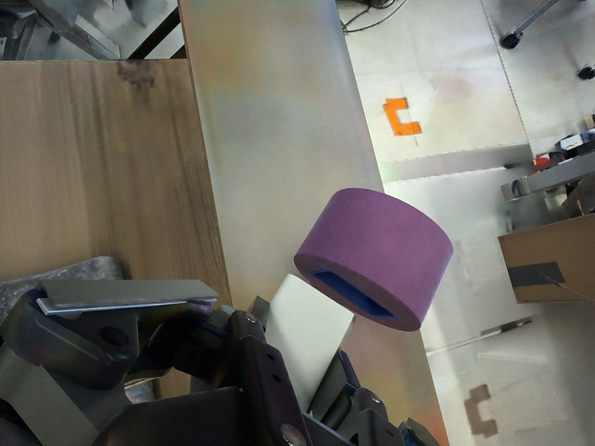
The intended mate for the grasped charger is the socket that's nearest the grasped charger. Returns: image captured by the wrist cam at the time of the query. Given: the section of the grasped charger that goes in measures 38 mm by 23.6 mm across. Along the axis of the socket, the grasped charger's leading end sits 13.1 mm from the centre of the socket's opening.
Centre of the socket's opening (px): (352, 294)
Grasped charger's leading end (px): (319, 297)
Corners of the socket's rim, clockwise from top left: (312, 274), (330, 270), (397, 317), (371, 315)
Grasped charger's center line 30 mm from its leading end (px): (287, 354)
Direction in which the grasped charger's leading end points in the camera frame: [0.50, -0.78, 0.38]
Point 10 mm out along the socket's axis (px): (343, 311)
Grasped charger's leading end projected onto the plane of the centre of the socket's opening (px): (332, 274)

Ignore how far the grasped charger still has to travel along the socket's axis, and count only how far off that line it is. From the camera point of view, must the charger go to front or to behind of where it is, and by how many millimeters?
To behind, 14.1 mm

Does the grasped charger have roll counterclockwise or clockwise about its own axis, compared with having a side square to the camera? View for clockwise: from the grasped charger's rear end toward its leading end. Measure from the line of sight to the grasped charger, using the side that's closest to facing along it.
Clockwise

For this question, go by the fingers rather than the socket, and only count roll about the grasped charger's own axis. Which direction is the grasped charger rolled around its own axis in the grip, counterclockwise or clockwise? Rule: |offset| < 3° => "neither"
Counterclockwise

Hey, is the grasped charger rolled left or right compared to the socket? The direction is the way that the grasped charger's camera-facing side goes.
Left

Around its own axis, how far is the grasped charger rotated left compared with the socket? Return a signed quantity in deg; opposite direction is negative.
+11.5

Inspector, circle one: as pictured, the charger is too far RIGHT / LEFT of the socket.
Left
